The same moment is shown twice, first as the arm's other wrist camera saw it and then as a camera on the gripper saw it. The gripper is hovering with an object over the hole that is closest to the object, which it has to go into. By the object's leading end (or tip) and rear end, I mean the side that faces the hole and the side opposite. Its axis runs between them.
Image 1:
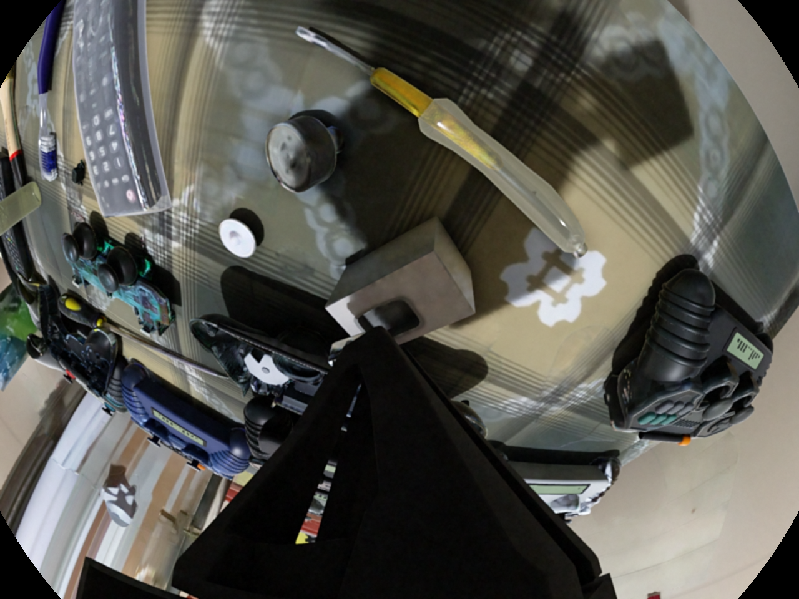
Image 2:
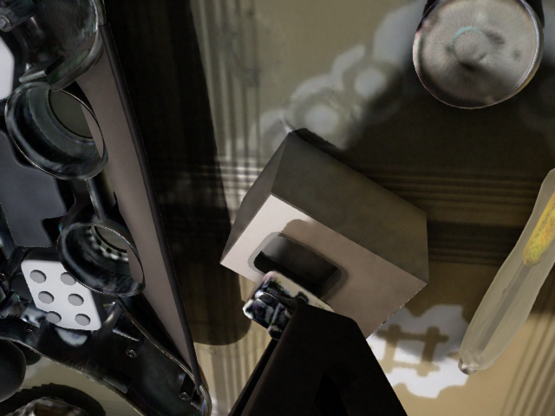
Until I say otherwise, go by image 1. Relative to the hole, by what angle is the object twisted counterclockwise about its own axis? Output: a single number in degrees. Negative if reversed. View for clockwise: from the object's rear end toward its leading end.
0
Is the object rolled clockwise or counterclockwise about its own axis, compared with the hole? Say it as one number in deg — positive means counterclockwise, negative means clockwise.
0
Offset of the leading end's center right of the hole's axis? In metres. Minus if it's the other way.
-0.0063
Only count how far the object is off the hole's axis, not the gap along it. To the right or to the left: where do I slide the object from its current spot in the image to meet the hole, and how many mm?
To the right, 6.3 mm
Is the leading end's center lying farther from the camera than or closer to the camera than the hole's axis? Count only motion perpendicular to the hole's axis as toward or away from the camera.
closer
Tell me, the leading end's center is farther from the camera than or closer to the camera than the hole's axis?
closer
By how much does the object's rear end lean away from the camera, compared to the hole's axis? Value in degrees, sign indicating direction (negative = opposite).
6
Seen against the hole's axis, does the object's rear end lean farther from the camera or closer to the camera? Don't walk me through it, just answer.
farther
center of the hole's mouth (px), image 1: x=387, y=321
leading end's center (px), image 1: x=361, y=346
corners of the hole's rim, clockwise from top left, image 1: x=353, y=318, x=401, y=295, x=423, y=324, x=376, y=343
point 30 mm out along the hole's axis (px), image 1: x=372, y=384
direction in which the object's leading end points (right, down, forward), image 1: [0.19, -0.65, 0.74]
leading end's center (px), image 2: x=293, y=300
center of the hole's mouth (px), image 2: x=298, y=268
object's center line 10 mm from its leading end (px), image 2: x=282, y=331
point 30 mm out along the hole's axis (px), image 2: x=279, y=356
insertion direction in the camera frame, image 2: [0.17, -0.59, 0.79]
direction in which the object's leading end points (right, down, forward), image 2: [0.28, -0.56, 0.78]
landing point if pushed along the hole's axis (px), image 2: x=304, y=249
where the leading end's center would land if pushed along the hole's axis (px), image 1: x=372, y=311
